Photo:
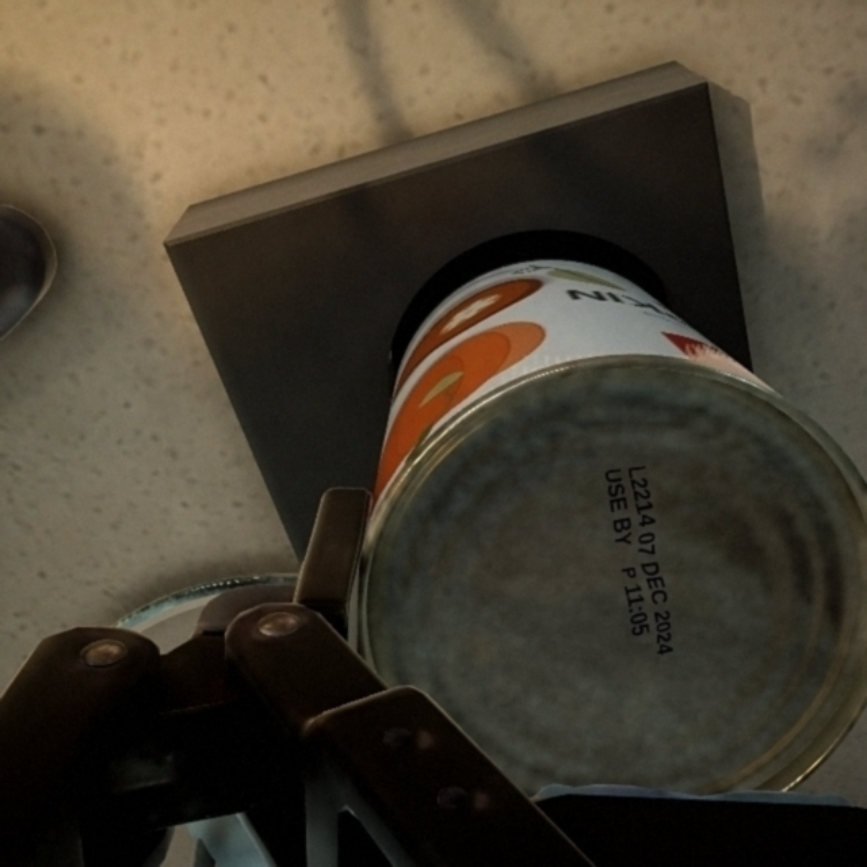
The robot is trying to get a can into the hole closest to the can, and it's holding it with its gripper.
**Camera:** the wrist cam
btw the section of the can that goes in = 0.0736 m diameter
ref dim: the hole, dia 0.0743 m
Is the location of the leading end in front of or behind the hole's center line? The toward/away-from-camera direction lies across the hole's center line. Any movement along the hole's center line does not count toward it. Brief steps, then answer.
Leading end at [545, 412], hole at [539, 377]
Gap along the axis ≈ 7.6 mm
Pushed straight in, it lands at [541, 398]
Its miss has a component of 20.5 px away from the viewer
Scale that way ≈ 3.65 px/mm
Offset = 20.5 / 3.65 = 5.6 mm
Final answer: behind

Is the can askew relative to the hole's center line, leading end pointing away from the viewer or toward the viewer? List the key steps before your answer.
Leading end at [545, 412]
50 mm back along its center line: [569, 478]
If it were straight, that would be at [573, 525]
The difference has a component of 43.4 px toward the viewer
At about 4.32 px/mm, that's 43.4 / 4.32 = 10.0 mm
Its tail end leans asin(10.0 / 50) = 12° that way, so its leading end points away from the viewer
Final answer: away

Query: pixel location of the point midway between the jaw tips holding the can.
[591, 530]

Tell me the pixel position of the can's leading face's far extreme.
[580, 548]

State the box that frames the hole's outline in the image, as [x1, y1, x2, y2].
[388, 229, 691, 506]

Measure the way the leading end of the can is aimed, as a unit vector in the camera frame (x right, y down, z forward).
[0.01, -0.28, 0.96]

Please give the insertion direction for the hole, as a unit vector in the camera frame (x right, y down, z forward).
[-0.02, -0.47, 0.88]

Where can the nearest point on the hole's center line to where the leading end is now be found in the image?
[543, 391]

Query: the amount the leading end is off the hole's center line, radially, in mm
5.7 mm
